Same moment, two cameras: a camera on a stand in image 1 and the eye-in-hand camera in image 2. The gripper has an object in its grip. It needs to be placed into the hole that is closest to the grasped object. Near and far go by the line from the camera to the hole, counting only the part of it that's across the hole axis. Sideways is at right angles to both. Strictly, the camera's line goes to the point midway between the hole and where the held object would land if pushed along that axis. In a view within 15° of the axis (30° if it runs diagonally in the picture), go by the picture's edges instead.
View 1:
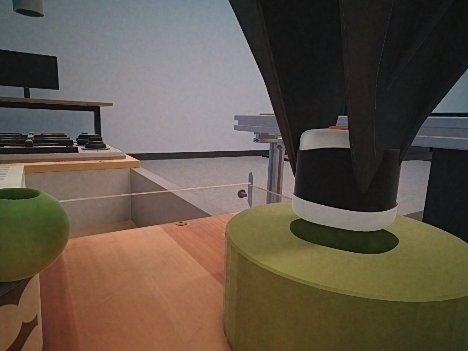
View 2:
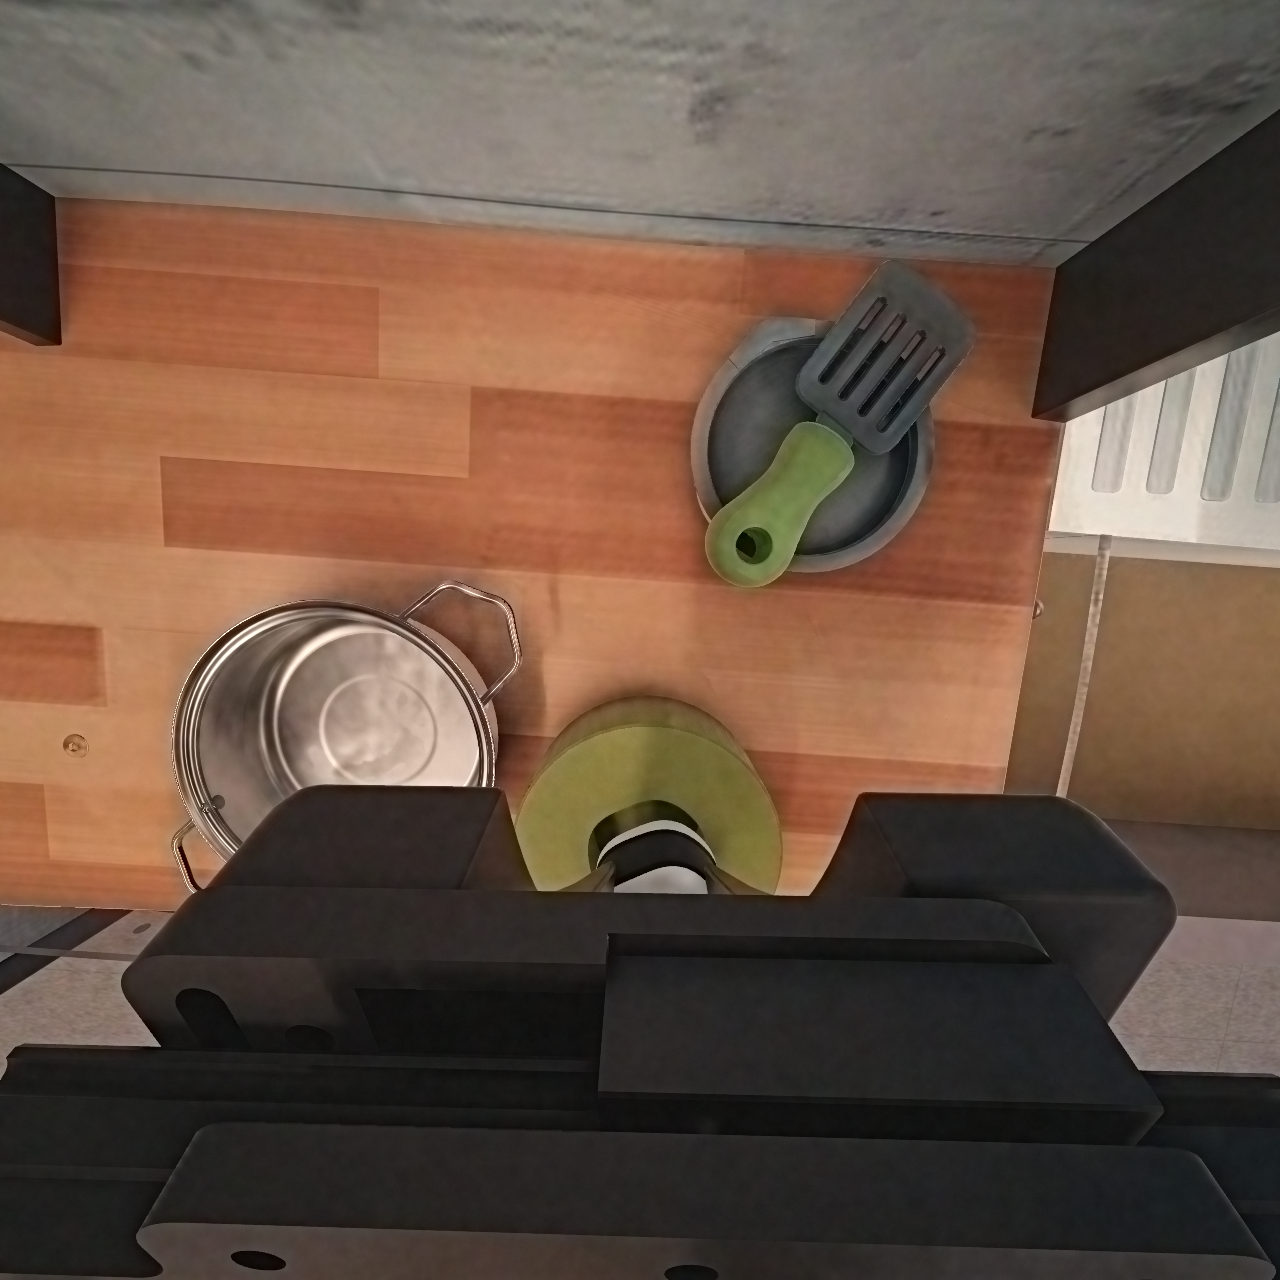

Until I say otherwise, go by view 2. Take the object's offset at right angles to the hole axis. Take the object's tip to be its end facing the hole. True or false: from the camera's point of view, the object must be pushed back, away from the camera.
False
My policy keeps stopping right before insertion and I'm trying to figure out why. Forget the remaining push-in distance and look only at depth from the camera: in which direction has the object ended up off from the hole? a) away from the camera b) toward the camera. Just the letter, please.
a
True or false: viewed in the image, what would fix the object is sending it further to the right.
False
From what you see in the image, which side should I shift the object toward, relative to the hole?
The left
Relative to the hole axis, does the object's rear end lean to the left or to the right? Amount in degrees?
0°
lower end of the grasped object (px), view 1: [340, 216]
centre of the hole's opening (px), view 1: [341, 231]
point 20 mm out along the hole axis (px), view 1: [347, 176]
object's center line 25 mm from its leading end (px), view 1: [347, 147]
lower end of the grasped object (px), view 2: [656, 872]
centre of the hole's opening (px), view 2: [647, 856]
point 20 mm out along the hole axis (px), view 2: [648, 895]
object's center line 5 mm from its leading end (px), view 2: [656, 882]
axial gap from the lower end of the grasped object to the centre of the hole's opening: 5 mm
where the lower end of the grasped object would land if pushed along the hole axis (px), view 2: [655, 864]
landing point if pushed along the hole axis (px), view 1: [339, 228]
